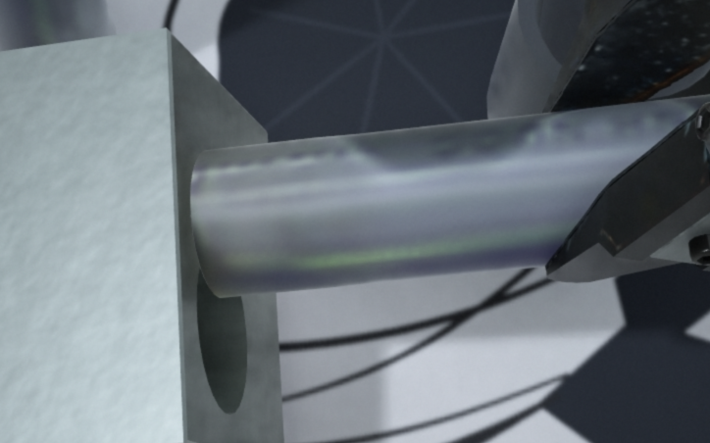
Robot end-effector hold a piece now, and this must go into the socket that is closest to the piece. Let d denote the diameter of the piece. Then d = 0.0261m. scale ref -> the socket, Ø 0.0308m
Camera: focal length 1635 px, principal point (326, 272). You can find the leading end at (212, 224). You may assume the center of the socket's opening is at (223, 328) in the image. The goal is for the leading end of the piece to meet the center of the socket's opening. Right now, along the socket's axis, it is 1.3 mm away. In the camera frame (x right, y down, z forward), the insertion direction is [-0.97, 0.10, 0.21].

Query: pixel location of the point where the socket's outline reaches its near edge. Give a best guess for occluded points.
(198, 333)
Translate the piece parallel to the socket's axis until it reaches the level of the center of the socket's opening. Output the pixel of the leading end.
(205, 225)
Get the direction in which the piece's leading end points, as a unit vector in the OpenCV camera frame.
[-0.97, 0.09, 0.21]
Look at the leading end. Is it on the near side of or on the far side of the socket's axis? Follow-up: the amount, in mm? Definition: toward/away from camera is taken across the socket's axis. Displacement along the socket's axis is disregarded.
4.3 mm to the near side
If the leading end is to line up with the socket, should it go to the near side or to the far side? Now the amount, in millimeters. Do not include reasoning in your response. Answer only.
4.3 mm to the far side
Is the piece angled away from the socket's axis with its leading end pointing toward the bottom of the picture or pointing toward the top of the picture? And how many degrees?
1° up
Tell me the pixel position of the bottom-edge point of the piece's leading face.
(219, 298)
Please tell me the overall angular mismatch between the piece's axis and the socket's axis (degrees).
1
